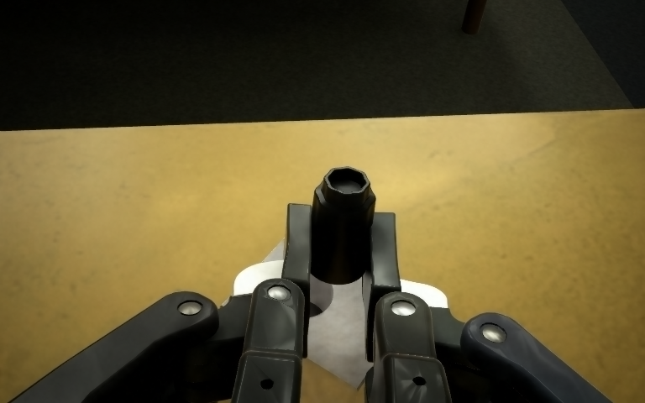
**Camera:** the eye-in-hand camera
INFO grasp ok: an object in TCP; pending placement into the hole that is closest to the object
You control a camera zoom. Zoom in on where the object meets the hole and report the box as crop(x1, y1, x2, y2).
crop(210, 80, 510, 380)
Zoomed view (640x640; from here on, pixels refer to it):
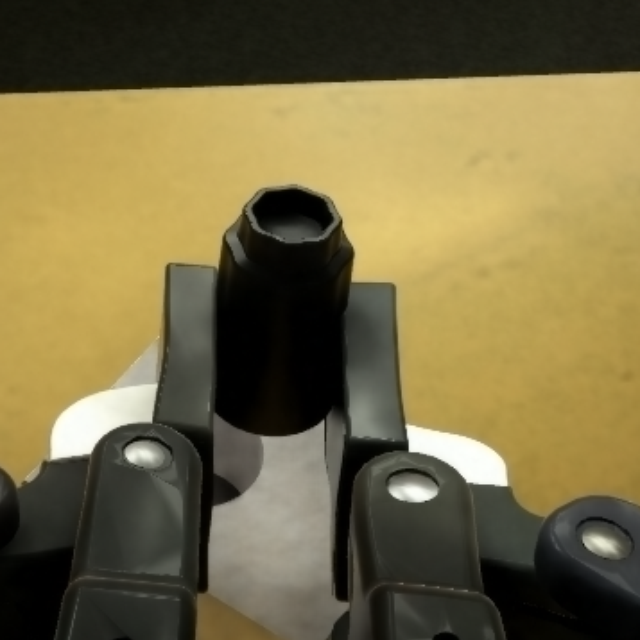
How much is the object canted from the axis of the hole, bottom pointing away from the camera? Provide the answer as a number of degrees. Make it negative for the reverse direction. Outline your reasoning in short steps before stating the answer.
If it were straight, the object would be seen about 39° from end-on
It's seen about 45° from end-on
Its top leans 45 - 39 = 6° away from the camera, so its bottom points toward the camera
=> -6
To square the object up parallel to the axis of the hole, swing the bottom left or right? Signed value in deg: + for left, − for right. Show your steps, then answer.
Bottom at (269, 389)
20 mm back along its center line: (284, 272)
If it were straight, that would be at (287, 285)
The difference has a component of 3.9 px left
At about 8.34 px/mm, that's 3.9 / 8.34 = 0.5 mm
Its top leans asin(0.5 / 20) = 1° that way, so its bottom points right
=> +1
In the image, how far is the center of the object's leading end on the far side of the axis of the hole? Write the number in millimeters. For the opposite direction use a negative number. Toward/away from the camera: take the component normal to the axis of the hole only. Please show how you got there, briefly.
Bottom at (269, 389), hole at (195, 449)
Gap along the axis ≈ 20.9 mm
Pushed straight in, it lands at (253, 483)
Its miss has a component of 25.0 px toward the camera
Scale that way ≈ 5.85 px/mm
Offset = 25.0 / 5.85 = 4.3 mm
=> -4.3
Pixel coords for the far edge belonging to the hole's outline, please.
(203, 396)
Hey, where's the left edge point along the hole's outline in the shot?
(126, 439)
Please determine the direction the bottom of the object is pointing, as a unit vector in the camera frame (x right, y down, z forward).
[-0.08, 0.76, 0.65]
